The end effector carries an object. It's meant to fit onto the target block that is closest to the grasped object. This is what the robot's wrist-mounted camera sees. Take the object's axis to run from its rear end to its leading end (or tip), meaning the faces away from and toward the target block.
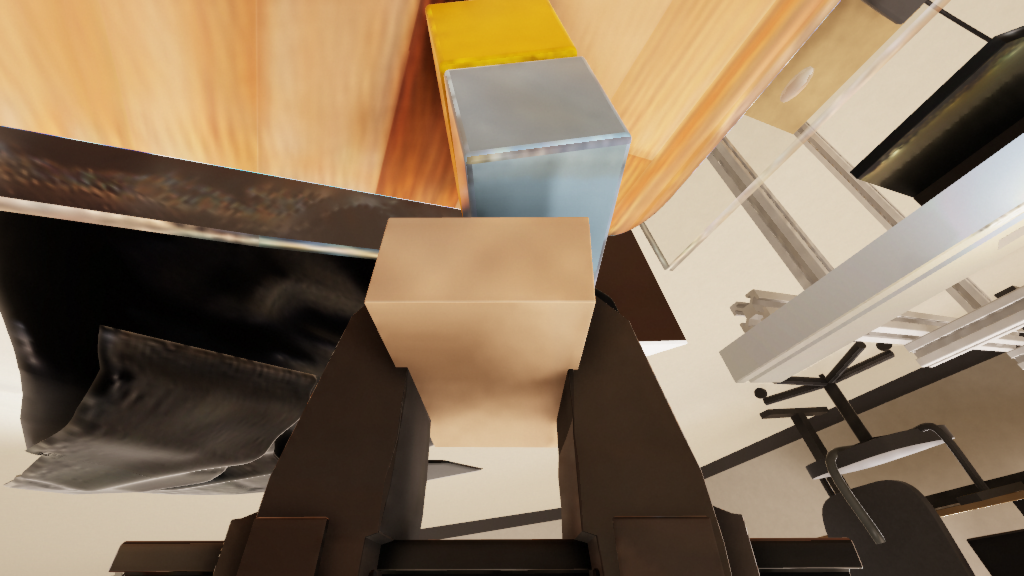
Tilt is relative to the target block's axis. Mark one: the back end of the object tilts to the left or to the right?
left
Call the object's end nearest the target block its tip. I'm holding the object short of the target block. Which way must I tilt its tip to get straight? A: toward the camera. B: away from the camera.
A
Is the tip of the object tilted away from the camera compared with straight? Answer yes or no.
yes
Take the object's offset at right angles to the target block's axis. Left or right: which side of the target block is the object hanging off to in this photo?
left
